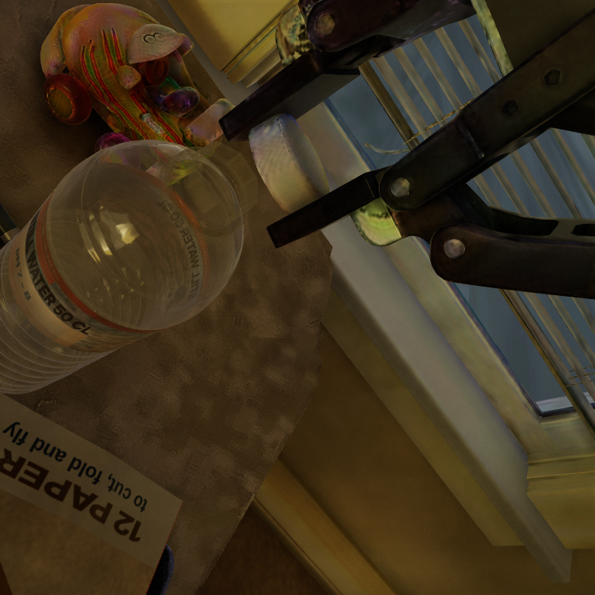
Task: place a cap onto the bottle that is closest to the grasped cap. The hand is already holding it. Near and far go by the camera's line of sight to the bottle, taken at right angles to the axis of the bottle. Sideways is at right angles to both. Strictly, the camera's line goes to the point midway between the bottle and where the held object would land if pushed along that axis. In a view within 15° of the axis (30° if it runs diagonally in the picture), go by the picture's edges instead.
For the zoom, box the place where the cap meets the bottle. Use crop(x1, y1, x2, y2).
crop(160, 70, 350, 260)
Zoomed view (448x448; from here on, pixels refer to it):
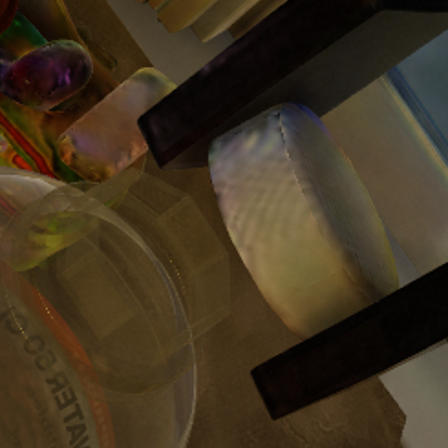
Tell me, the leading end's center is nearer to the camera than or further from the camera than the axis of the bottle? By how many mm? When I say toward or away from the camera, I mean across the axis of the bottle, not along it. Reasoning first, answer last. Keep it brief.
Leading end at [272, 244], bottle at [163, 253]
Gap along the axis ≈ 12.0 mm
Pushed straight on, it lands at [211, 285]
Its miss has a component of 21.0 px further from the camera
Scale that way ≈ 5.02 px/mm
Offset = 21.0 / 5.02 = 4.2 mm
=> further, 4.2 mm
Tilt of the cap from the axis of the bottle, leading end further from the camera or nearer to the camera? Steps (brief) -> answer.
If it were straight, the cap would be seen about 53° from end-on
It's seen about 74° from end-on
Its rear end leans 74 - 53 = 21° further from the camera, so its leading end points nearer to the camera
=> nearer
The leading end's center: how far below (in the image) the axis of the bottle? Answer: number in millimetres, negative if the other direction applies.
6.7
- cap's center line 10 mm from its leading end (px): [342, 206]
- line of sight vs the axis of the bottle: 49°
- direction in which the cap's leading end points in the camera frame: [-0.86, 0.38, 0.34]
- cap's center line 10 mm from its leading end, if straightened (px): [328, 206]
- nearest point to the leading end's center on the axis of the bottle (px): [224, 209]
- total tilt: 21°
